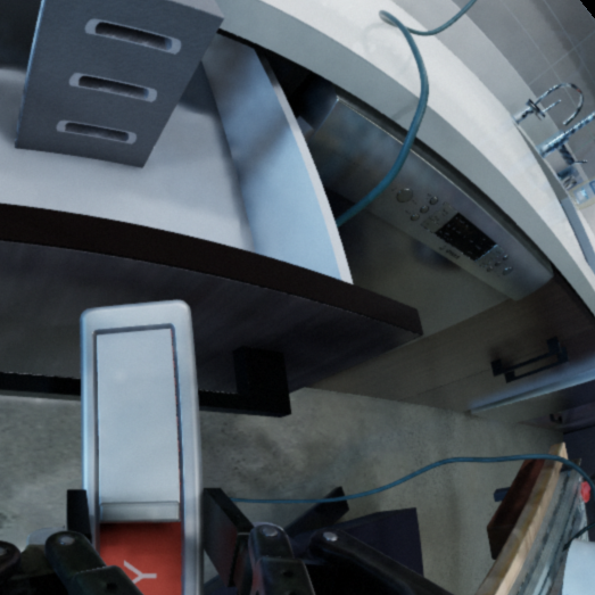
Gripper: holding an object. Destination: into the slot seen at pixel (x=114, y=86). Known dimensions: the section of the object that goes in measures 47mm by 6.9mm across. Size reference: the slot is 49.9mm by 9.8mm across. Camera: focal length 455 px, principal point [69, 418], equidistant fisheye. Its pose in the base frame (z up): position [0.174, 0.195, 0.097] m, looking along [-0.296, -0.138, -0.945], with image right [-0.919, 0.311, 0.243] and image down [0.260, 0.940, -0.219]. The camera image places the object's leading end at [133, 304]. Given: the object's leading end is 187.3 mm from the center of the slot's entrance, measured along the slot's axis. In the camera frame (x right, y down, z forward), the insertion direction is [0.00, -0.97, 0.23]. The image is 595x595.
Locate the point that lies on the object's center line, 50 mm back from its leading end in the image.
[139, 420]

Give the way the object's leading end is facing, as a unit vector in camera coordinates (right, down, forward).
[0.00, -0.98, 0.20]

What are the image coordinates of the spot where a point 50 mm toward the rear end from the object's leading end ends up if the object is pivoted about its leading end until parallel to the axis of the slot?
[139, 420]

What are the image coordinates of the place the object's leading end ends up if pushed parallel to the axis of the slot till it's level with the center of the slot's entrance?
[111, 59]

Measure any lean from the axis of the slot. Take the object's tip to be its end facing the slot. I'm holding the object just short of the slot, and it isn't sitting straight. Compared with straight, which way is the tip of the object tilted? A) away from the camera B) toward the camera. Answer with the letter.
B

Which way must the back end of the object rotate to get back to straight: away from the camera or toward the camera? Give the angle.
Toward the camera, 2°

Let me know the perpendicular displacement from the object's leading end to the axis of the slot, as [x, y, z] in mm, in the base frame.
[-8.6, 2.9, -22.1]

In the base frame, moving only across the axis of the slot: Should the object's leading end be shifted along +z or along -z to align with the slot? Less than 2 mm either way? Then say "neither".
-z

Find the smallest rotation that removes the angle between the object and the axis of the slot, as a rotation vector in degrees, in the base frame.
[1, 0, -1]

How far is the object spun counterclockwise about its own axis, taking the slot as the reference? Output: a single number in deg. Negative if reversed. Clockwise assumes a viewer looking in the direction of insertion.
28

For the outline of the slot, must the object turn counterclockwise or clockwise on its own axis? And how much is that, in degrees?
clockwise, 28 deg

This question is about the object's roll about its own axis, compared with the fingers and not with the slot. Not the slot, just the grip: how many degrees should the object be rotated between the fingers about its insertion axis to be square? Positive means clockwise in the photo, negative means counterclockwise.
17°

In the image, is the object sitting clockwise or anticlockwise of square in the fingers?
anticlockwise

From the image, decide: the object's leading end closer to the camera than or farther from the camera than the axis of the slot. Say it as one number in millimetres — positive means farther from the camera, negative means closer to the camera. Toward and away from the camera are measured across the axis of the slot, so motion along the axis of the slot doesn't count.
-23.9

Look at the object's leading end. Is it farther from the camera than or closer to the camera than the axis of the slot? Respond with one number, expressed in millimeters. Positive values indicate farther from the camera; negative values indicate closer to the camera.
-23.9
